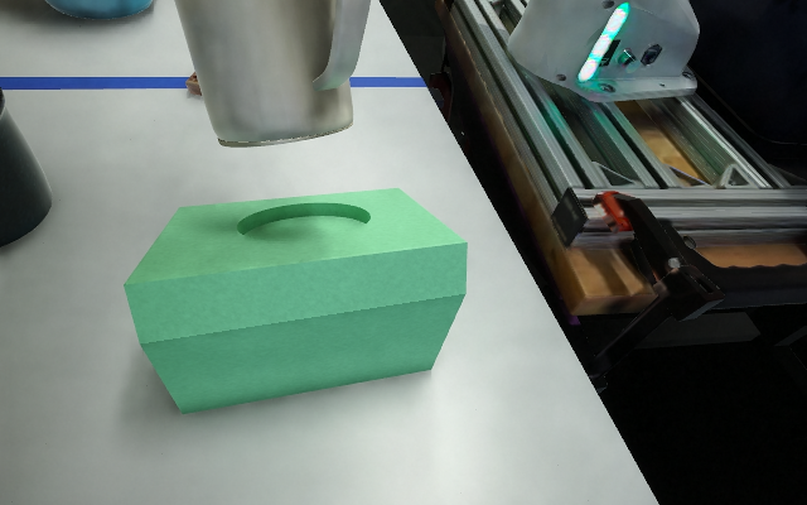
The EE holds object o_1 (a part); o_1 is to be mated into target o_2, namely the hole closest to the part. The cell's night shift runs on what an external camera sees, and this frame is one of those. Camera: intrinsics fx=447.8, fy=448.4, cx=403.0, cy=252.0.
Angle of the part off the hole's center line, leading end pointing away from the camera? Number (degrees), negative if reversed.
+2
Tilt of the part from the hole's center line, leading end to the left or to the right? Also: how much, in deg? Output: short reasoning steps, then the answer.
Leading end at (287, 132)
50 mm back along its center line: (267, 36)
If it were straight, that would be at (277, 36)
The difference has a component of 9.3 px to the left
At about 1.94 px/mm, that's 9.3 / 1.94 = 4.8 mm
Its back end leans asin(4.8 / 50) = 6° that way, so its leading end points to the right
Answer: Right, 6°
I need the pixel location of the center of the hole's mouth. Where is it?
(305, 219)
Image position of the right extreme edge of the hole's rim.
(370, 213)
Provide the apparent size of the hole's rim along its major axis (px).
134 px
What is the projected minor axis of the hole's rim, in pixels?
37 px
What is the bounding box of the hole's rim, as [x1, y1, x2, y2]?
[236, 202, 370, 241]
